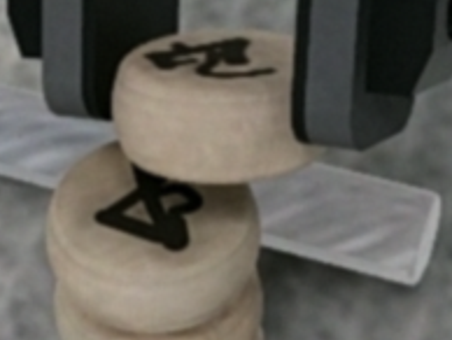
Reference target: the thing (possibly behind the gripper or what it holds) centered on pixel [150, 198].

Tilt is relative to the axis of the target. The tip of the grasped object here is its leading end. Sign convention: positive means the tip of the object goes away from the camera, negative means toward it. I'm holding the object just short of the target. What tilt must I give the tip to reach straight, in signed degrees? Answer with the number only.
24

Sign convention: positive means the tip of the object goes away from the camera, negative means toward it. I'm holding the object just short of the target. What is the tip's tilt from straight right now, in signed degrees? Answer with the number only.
-24

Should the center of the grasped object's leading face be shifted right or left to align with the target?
left

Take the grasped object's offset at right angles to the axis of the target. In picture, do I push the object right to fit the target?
No

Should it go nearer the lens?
Yes

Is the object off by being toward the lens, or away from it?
Away from the lens, 1.9 mm.

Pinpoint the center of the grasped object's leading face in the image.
[225, 150]

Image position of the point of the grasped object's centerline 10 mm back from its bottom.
[223, 66]

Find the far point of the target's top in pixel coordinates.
[148, 128]

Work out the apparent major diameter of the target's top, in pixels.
202

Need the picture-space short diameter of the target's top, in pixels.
144

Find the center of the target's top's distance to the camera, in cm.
20.9 cm

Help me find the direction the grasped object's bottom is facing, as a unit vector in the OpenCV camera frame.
[0.06, 0.93, 0.37]

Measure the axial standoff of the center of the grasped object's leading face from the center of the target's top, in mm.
5.5

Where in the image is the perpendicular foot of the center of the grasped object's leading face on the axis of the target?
[148, 165]

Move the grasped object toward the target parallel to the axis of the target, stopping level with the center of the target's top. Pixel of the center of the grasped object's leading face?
[226, 183]
